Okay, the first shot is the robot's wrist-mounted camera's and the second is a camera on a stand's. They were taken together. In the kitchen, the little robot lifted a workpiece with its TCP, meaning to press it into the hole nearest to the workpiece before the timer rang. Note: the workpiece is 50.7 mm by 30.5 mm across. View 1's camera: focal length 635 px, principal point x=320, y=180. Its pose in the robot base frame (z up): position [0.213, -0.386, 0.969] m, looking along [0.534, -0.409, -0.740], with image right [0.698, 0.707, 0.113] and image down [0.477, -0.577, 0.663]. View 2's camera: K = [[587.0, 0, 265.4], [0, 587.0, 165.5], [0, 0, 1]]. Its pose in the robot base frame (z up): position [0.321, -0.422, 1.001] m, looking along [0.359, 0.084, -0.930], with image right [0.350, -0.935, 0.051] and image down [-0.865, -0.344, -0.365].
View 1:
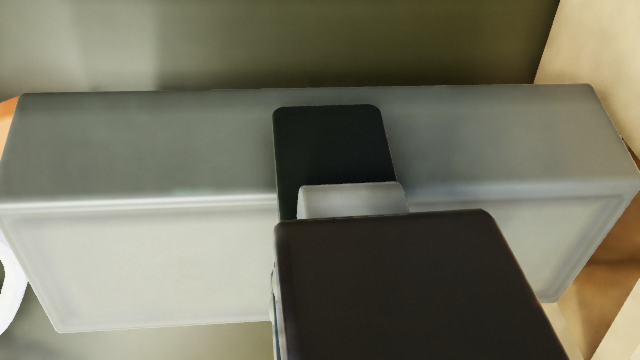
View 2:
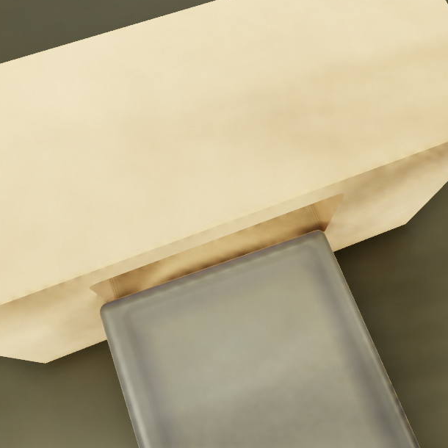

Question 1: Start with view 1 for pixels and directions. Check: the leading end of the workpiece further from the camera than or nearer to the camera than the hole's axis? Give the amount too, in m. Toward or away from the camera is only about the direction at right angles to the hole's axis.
further, 0.0044 m

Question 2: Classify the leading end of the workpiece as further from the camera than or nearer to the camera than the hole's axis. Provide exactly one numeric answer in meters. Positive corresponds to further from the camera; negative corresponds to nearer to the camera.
0.0044

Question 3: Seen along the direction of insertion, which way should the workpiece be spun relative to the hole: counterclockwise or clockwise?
It should be spun counterclockwise.

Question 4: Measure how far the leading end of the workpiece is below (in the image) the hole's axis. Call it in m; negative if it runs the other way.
-0.0107

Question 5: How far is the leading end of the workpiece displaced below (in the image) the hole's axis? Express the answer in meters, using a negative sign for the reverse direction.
-0.0107
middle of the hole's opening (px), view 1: x=594, y=243
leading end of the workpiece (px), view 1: x=575, y=199
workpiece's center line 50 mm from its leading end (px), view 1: x=374, y=207
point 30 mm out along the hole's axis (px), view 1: x=473, y=249
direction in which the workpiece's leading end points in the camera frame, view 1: [0.99, -0.03, 0.12]
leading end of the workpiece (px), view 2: x=210, y=279
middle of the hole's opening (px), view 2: x=223, y=255
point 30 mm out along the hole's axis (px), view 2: x=275, y=393
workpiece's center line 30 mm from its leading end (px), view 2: x=257, y=409
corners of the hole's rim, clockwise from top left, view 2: x=86, y=286, x=346, y=191, x=323, y=232, x=119, y=310
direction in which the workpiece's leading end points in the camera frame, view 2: [-0.37, -0.87, 0.32]
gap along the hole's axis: 0.0017 m
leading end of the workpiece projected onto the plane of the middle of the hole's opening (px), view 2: x=207, y=272
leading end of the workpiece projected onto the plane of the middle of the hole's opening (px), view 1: x=581, y=199
